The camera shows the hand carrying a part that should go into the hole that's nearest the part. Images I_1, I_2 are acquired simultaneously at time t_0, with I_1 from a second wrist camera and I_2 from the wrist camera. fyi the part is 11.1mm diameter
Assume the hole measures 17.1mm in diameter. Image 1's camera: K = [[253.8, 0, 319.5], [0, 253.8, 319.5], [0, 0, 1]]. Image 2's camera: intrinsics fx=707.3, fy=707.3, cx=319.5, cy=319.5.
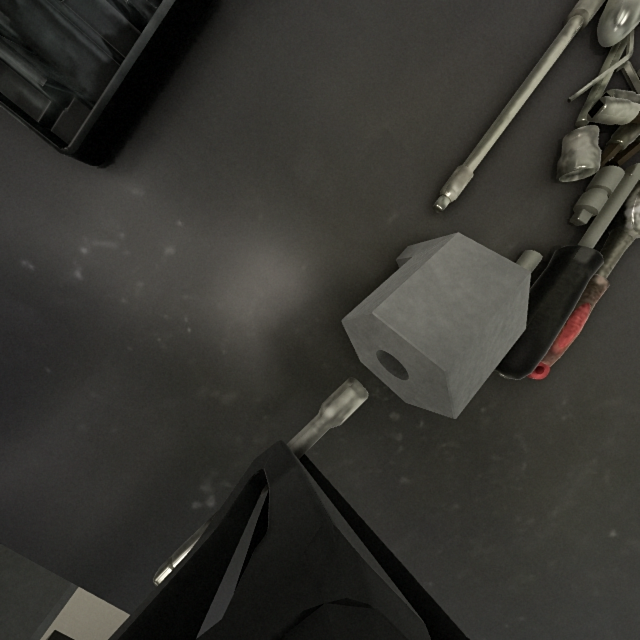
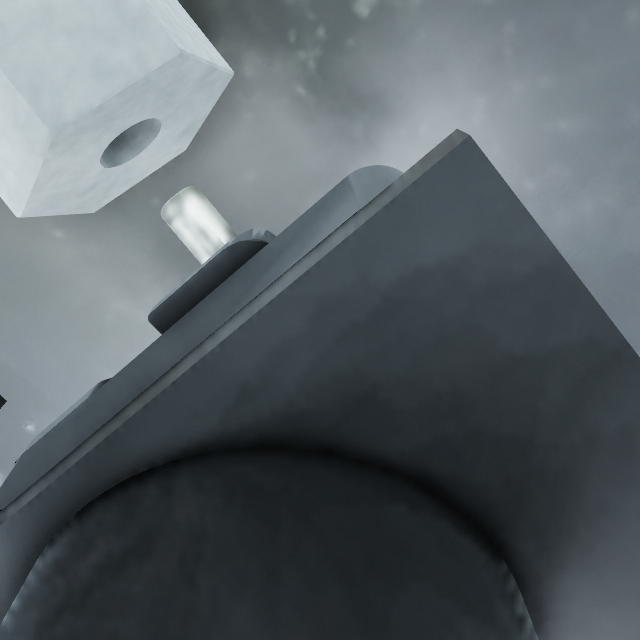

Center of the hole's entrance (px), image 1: (391, 365)
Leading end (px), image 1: (360, 385)
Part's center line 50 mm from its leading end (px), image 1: (268, 475)
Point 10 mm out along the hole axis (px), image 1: (376, 381)
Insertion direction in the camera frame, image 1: [0.73, -0.62, 0.29]
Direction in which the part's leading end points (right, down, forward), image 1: [0.74, -0.63, 0.22]
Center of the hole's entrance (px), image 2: (131, 143)
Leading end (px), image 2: (176, 198)
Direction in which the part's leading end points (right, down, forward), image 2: [-0.64, -0.77, -0.06]
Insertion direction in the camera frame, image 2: [-0.62, -0.78, 0.01]
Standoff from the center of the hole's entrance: 15.0 mm
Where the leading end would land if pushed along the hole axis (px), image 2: (137, 148)
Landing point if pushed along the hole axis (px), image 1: (383, 361)
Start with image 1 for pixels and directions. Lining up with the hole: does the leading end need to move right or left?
Right
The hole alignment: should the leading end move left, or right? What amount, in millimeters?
Right, 3.4 mm
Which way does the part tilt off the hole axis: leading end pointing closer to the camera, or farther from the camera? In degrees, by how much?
Closer, 4°
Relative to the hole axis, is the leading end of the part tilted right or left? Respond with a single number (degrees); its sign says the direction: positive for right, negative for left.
1
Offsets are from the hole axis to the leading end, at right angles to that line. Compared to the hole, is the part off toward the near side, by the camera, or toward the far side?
Toward the far side, 3.9 mm.
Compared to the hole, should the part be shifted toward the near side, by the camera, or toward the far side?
Toward the near side, 3.9 mm.
